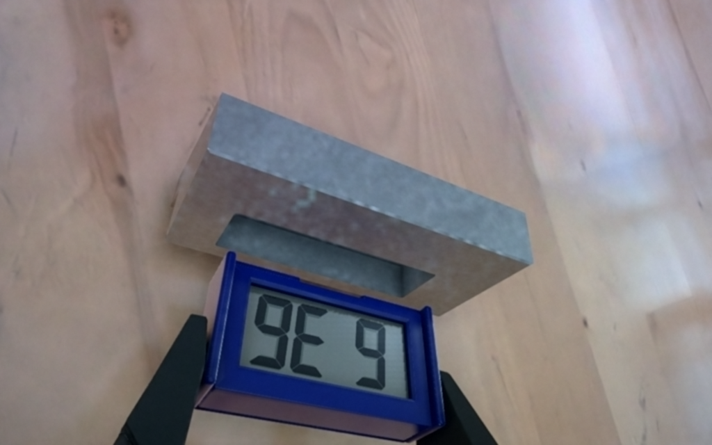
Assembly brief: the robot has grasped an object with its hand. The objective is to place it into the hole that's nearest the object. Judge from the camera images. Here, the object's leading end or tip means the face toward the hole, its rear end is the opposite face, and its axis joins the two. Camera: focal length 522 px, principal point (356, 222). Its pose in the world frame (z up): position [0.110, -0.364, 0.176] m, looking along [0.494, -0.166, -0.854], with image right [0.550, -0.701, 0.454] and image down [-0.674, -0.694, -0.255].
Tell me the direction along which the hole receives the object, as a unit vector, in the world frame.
[0.86, 0.46, -0.24]

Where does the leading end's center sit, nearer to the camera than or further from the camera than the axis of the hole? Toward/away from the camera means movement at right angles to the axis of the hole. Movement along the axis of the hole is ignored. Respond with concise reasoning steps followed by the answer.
Leading end at (325, 294), hole at (329, 260)
Gap along the axis ≈ 11.8 mm
Pushed straight in, it lands at (328, 257)
Its miss has a component of 2.8 px nearer to the camera
Scale that way ≈ 1.68 px/mm
Offset = 2.8 / 1.68 = 1.7 mm
Answer: Nearer

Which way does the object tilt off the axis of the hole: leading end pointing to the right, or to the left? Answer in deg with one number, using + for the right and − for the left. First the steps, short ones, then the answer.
Leading end at (325, 294)
30 mm back along its center line: (321, 399)
If it were straight, that would be at (316, 403)
The difference has a component of 5.0 px to the right
At about 4.07 px/mm, that's 5.0 / 4.07 = 1.2 mm
Its rear end leans asin(1.2 / 30) = 2° that way, so its leading end points to the left
Answer: -2

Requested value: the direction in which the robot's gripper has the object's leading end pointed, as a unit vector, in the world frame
[0.83, 0.44, -0.35]

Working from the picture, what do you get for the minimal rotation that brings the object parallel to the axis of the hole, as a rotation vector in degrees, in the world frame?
[3, -6, 0]

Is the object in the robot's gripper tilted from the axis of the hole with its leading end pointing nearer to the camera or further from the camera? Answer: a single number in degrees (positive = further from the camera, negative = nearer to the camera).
6

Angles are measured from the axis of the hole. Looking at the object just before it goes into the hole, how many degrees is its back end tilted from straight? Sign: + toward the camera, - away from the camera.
+6°

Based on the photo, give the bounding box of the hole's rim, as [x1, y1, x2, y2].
[214, 212, 436, 298]

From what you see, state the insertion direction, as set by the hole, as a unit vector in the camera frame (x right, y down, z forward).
[0.04, -0.83, 0.55]

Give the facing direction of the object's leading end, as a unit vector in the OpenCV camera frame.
[-0.01, -0.77, 0.64]
